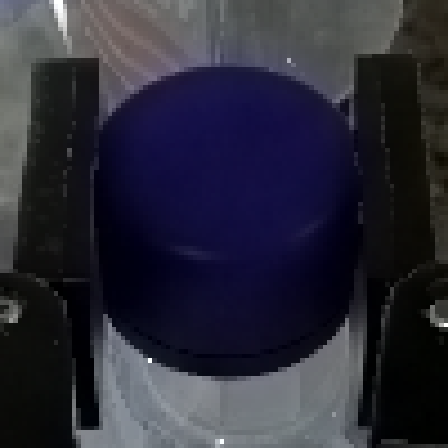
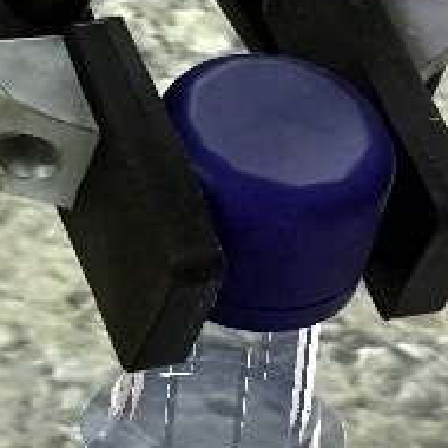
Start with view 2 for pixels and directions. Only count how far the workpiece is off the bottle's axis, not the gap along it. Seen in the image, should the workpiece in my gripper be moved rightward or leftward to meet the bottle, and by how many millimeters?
Leftward, 1.2 mm

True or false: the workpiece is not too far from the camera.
False

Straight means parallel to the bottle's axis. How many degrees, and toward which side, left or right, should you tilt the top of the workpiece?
8 degrees, left

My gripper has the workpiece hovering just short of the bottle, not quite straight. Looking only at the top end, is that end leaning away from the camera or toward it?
Toward the camera.
